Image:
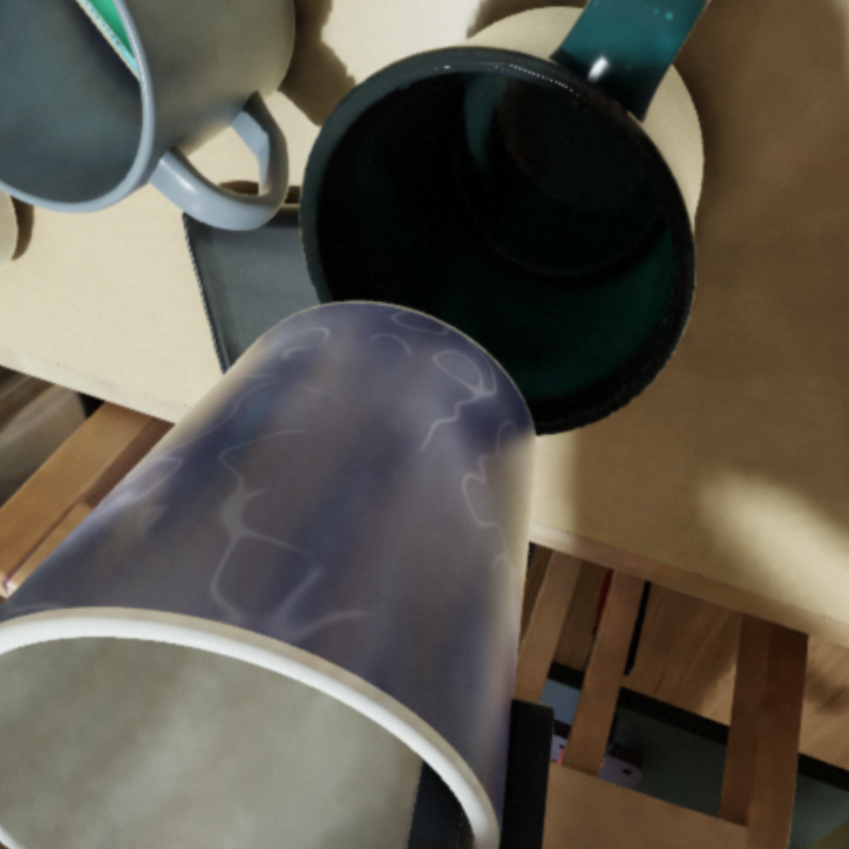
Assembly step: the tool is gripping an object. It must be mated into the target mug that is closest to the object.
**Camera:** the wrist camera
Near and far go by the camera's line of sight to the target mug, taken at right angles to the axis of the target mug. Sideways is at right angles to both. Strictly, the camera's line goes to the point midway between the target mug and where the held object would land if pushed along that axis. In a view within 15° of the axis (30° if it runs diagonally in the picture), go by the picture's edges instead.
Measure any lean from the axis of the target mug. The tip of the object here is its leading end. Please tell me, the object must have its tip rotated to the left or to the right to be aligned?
To the right.
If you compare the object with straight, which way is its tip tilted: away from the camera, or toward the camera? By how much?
Away from the camera, 10 degrees
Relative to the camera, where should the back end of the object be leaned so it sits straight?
Away from the camera
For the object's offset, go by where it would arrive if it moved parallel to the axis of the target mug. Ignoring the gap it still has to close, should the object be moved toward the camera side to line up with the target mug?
Yes
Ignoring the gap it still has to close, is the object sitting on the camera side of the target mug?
No
